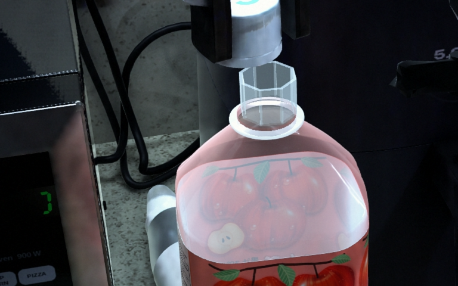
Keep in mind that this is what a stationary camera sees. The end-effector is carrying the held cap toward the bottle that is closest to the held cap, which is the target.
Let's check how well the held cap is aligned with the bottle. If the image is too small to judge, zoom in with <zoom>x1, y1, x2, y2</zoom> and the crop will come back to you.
<zoom>160, 0, 360, 200</zoom>
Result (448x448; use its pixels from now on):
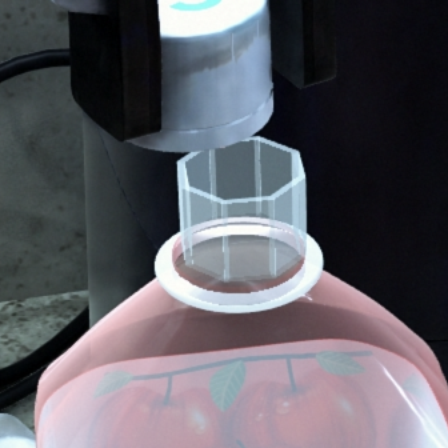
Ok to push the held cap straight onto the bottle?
Not yet. Shift the held cap 9.5 mm right and 12.3 mm farther from the camera. Then guide it straight on.
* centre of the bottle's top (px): (241,169)
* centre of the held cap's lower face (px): (188,110)
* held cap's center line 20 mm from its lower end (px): (184,11)
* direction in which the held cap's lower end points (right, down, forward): [0.04, 0.82, 0.57]
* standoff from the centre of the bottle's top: 20.4 mm
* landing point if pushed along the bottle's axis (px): (192,205)
